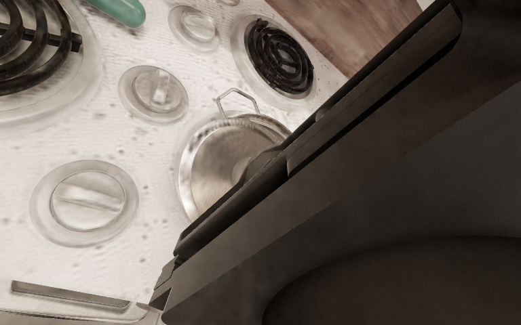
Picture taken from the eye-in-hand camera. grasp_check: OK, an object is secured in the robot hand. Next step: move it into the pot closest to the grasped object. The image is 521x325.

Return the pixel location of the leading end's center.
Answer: [250, 182]

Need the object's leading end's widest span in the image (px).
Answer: 145 px

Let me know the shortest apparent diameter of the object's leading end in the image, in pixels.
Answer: 118 px

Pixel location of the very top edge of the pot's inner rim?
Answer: [242, 114]

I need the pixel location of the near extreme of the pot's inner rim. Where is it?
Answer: [213, 199]

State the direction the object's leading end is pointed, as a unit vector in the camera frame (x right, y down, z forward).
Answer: [-0.58, 0.30, 0.75]

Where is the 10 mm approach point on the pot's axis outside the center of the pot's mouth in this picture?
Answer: [277, 170]

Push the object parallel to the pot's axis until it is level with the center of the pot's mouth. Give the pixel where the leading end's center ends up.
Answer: [248, 183]

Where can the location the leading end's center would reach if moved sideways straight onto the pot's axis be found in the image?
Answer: [271, 173]

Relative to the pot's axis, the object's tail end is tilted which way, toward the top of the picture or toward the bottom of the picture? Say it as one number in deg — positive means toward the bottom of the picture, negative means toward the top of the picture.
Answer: 1

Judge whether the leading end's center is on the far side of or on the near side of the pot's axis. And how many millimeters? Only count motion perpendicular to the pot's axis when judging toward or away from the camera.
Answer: near side, 20.6 mm

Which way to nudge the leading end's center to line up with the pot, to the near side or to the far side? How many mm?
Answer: far side, 20.6 mm

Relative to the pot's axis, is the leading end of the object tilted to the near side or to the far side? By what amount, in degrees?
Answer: 0°

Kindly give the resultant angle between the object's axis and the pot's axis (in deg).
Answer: 1°
